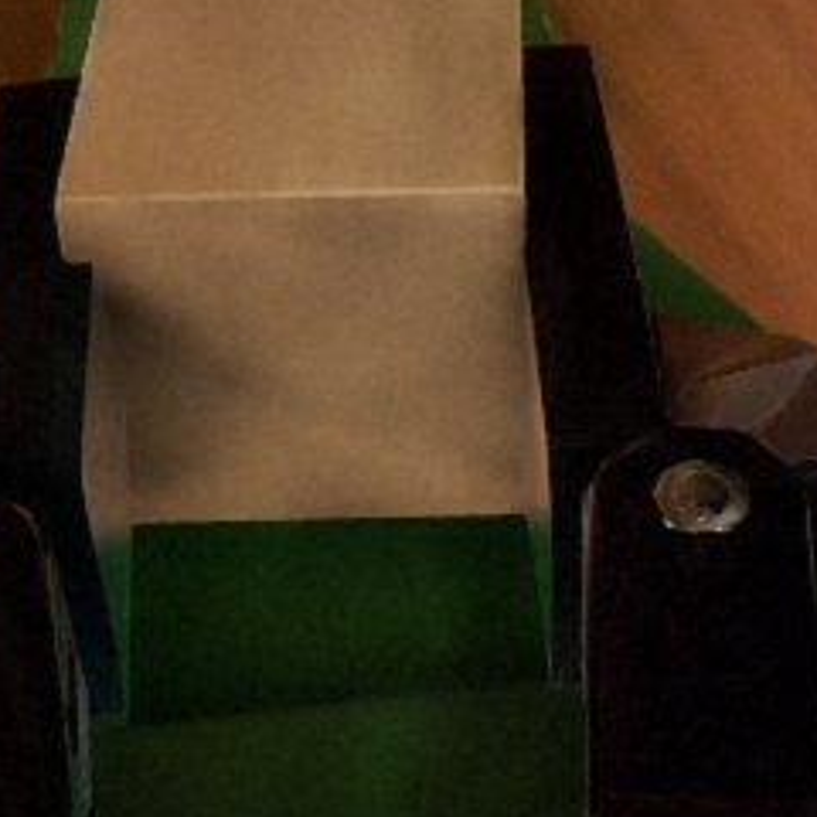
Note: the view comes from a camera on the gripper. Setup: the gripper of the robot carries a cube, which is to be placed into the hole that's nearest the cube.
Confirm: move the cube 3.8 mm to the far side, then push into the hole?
Not yet. That move goes the wrong way. Roll the cube 6° counterclockwise, as seen from its tail end. Move the cube 3.8 mm to the near side. Then guide it straight in.

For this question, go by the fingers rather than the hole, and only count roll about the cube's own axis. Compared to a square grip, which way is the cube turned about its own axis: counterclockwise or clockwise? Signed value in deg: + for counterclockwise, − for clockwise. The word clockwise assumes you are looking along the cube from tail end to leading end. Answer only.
-5

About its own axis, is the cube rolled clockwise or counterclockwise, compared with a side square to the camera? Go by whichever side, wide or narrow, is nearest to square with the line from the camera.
Clockwise
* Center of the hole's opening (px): (334, 505)
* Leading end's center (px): (331, 364)
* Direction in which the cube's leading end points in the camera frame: [0.04, 0.83, 0.56]
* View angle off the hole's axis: 41°
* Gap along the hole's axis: 10.4 mm
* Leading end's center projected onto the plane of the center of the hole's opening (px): (342, 464)
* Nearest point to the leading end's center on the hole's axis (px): (323, 405)
